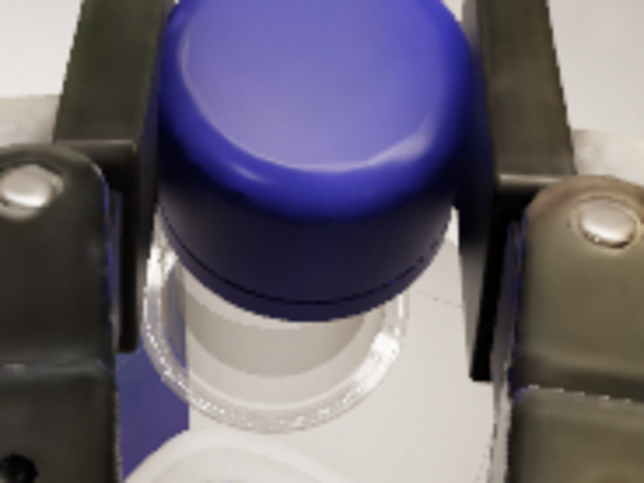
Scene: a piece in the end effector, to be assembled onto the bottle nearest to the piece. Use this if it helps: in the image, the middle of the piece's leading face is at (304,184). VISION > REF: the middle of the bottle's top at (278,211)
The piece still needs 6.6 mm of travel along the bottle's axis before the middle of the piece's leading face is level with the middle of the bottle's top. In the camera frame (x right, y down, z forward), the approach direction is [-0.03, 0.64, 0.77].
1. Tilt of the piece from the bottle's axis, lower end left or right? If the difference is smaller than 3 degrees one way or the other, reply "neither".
neither

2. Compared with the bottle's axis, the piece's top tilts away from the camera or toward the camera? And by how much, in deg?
away, 3 degrees

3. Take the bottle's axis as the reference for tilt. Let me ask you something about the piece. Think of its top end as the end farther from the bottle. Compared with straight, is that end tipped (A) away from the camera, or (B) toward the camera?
A

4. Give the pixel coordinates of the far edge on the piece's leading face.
(309,61)

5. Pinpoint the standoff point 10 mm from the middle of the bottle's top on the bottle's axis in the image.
(280,164)

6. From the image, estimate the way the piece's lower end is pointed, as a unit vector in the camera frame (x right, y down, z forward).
[-0.05, 0.68, 0.73]

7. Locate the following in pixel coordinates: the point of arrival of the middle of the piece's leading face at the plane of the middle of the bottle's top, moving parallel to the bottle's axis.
(302,214)

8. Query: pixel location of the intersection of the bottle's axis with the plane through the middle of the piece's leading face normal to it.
(279,181)
